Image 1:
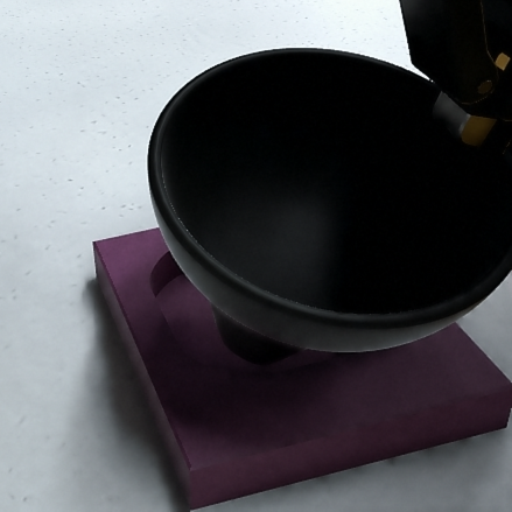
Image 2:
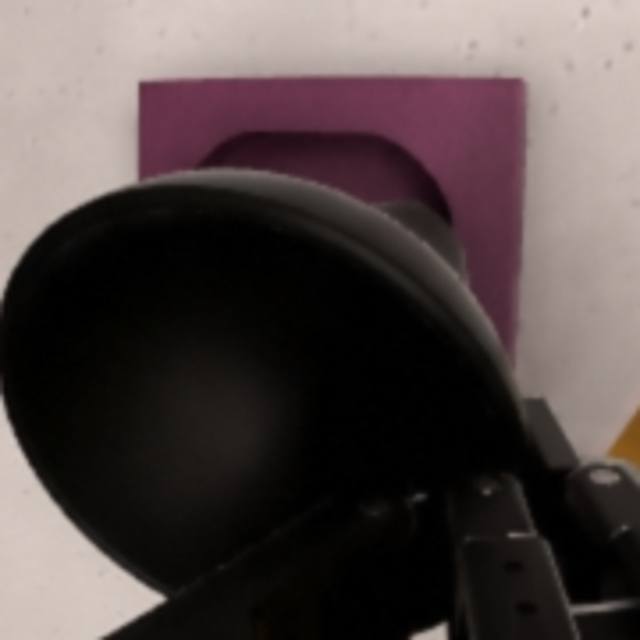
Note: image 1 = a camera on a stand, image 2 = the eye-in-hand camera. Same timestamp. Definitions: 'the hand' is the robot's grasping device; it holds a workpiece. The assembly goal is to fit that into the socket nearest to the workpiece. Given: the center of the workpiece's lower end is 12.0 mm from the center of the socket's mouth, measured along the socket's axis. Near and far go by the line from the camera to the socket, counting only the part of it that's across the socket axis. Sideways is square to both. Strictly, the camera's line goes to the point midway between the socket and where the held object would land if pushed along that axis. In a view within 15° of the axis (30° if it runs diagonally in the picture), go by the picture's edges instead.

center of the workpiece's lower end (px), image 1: [295, 273]
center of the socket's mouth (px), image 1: [263, 291]
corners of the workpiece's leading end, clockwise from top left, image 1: [179, 212], [351, 190], [427, 343], [230, 372]
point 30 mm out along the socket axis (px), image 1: [265, 231]
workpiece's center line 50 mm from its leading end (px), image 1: [324, 190]
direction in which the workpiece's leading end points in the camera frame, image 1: [0.01, 0.66, 0.75]
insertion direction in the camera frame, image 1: [0.11, 0.84, 0.53]
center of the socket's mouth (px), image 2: [305, 279]
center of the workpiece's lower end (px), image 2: [323, 316]
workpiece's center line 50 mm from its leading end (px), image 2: [253, 429]
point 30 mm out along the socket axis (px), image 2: [262, 299]
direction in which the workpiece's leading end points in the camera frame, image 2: [0.25, -0.43, 0.87]
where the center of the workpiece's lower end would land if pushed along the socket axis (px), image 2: [337, 307]
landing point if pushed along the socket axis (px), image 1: [294, 297]

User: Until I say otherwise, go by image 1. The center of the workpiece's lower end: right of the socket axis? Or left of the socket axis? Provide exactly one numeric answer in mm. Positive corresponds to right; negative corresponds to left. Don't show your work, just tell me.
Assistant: 12

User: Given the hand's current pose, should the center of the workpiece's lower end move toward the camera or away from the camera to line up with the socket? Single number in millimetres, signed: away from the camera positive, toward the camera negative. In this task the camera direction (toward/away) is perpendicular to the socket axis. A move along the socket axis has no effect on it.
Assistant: 2

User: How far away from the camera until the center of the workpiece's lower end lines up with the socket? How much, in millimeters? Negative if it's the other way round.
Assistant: 2

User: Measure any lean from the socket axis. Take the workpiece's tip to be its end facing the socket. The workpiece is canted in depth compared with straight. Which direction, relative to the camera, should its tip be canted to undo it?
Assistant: Toward the camera

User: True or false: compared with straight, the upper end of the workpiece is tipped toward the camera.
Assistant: True

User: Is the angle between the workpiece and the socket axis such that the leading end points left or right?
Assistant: left
